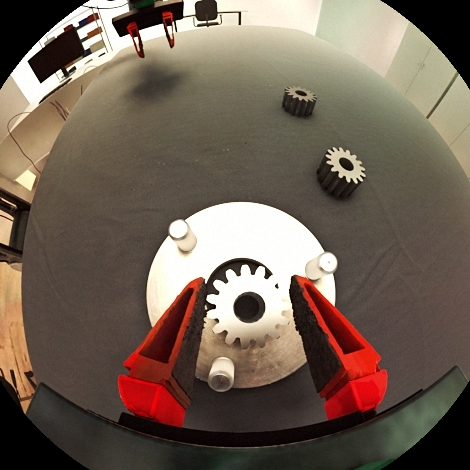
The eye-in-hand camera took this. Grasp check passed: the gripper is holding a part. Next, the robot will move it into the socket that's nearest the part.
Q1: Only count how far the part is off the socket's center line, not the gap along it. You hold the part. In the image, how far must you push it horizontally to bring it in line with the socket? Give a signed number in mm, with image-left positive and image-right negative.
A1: +2.4 mm
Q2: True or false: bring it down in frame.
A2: False
